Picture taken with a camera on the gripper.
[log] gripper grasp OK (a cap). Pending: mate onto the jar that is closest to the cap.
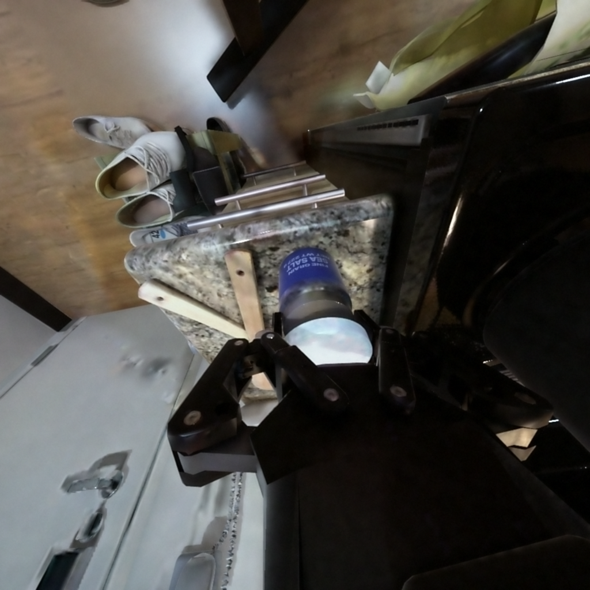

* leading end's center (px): (323, 347)
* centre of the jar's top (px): (318, 327)
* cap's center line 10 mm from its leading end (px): (326, 359)
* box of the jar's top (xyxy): [282, 300, 354, 349]
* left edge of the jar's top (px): (283, 335)
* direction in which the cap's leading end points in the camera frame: [-0.07, -0.64, 0.76]
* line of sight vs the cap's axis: 57 degrees
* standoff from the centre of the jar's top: 16.2 mm
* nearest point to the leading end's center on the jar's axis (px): (322, 344)
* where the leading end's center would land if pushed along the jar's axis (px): (319, 330)
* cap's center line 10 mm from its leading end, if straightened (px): (326, 359)
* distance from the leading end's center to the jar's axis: 3.8 mm
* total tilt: 1 degree
